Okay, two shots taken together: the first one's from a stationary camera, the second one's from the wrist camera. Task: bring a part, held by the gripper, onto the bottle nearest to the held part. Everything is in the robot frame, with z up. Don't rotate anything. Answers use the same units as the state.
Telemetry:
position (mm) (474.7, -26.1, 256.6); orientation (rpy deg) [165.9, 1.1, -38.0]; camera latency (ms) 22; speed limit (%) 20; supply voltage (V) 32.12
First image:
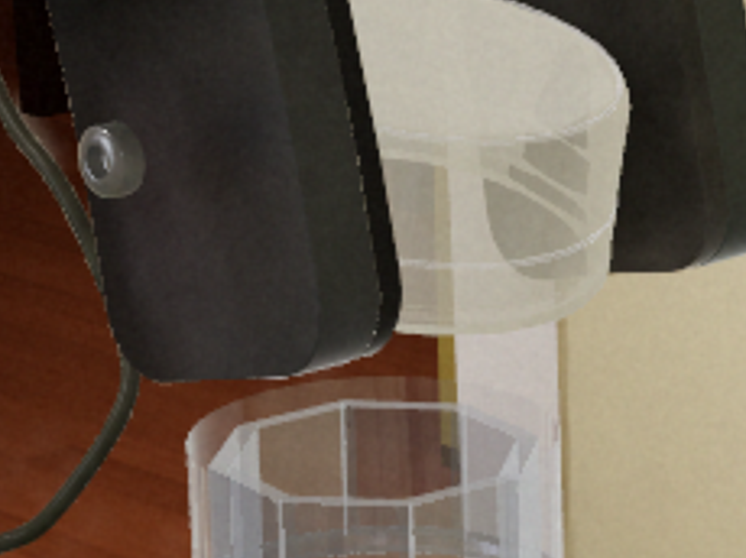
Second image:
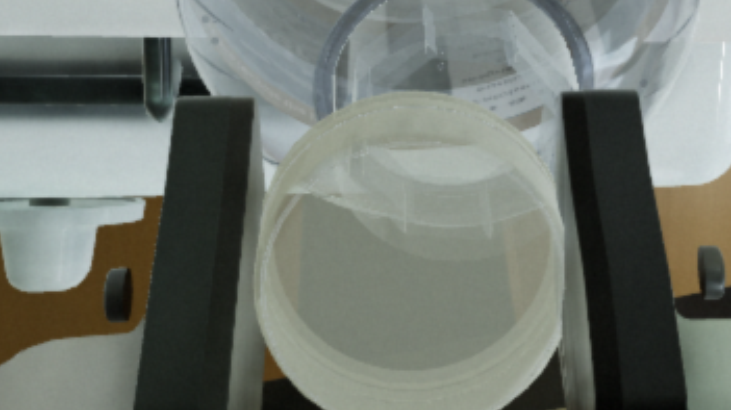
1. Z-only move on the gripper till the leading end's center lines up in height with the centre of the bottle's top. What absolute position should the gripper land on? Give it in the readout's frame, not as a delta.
(474.7, -26.1, 243.4)
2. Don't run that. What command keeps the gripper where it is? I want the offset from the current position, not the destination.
(0.0, 0.0, 0.0)
